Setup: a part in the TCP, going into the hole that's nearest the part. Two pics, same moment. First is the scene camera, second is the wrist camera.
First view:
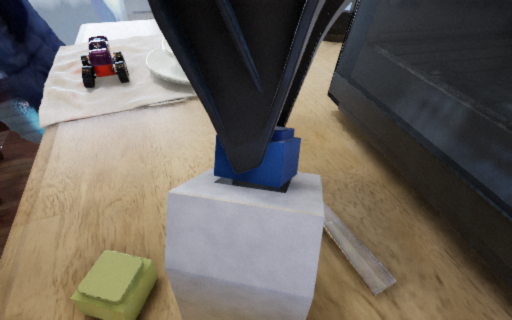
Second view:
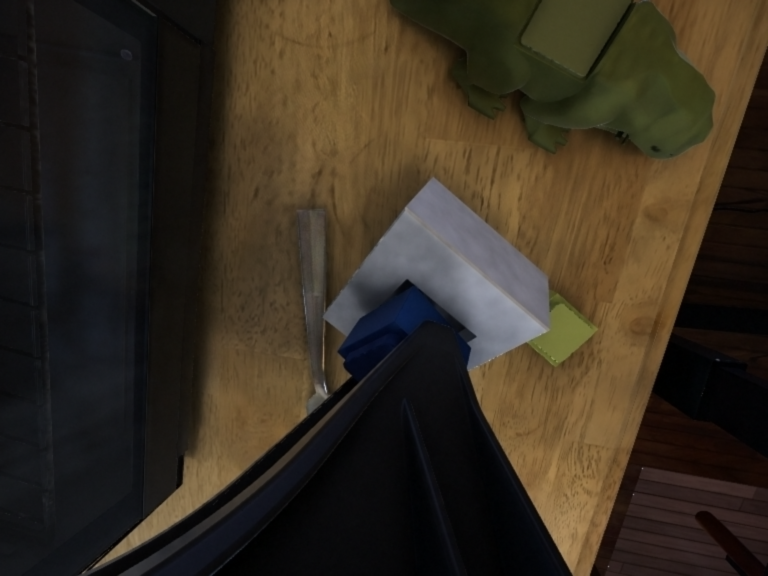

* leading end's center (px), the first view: [257, 175]
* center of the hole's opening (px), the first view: [256, 179]
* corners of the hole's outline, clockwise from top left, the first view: [213, 182], [233, 168], [292, 176], [286, 193]
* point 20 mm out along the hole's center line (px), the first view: [260, 139]
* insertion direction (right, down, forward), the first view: [-0.09, 0.98, 0.18]
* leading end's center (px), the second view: [412, 332]
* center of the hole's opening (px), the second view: [415, 328]
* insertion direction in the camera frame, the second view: [0.38, -0.56, 0.74]
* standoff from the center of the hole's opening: 2.3 mm
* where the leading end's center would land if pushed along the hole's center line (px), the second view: [414, 328]
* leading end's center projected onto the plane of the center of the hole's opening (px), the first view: [257, 179]
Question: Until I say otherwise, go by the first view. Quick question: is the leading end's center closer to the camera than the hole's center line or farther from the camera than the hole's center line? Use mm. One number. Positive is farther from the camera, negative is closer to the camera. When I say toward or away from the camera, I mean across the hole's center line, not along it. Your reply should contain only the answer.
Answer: 0.3
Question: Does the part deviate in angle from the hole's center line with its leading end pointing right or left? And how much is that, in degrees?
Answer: right, 0.5°
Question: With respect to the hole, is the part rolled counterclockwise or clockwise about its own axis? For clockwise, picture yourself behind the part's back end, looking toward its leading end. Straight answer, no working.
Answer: clockwise
